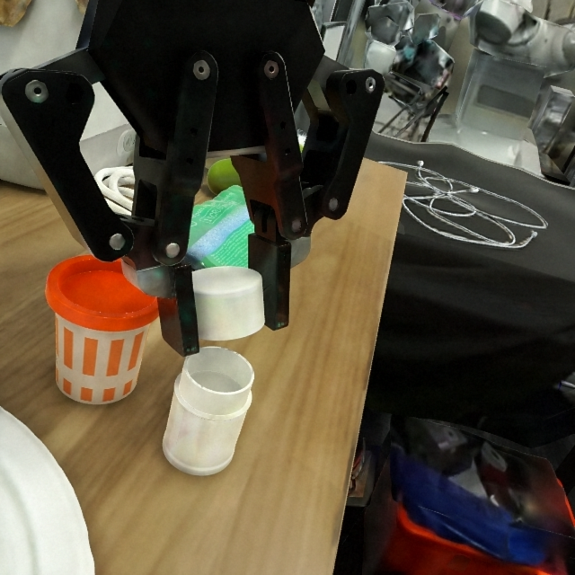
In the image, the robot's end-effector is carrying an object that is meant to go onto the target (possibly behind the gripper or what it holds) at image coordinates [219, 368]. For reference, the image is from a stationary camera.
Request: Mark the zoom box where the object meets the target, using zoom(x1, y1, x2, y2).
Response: zoom(110, 260, 320, 470)
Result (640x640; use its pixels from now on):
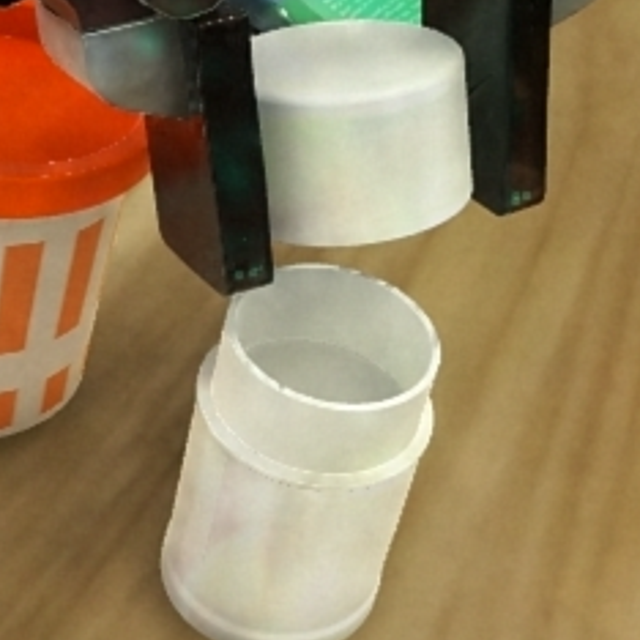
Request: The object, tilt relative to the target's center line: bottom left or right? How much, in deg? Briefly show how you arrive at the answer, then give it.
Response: Bottom at (349, 195)
20 mm back along its center line: (338, 52)
If it were straight, that would be at (381, 69)
The difference has a component of 46.5 px left
At about 7.85 px/mm, that's 46.5 / 7.85 = 5.9 mm
Its top leans asin(5.9 / 20) = 17° that way, so its bottom points right
Answer: Right, 17 degrees
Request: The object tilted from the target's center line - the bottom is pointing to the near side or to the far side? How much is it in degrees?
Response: Near side, 11 degrees
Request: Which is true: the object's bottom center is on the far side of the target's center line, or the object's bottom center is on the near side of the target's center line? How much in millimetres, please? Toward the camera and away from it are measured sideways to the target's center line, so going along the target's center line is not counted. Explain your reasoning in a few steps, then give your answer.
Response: Bottom at (349, 195), target at (334, 331)
Gap along the axis ≈ 19.0 mm
Pushed straight on, it lands at (321, 305)
Its miss has a component of 22.5 px to the far side
Scale that way ≈ 4.62 px/mm
Offset = 22.5 / 4.62 = 4.9 mm
Answer: Far side, 4.9 mm
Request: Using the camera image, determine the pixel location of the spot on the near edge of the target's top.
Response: (316, 404)
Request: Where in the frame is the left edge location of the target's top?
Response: (227, 305)
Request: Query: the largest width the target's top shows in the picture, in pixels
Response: 216 px
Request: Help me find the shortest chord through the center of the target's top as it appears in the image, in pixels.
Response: 139 px
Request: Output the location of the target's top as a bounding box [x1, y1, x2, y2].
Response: [227, 262, 440, 408]
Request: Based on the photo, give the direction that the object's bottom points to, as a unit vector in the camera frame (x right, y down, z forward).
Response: [0.03, 0.94, 0.33]
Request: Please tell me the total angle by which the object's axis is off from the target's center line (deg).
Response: 20 degrees
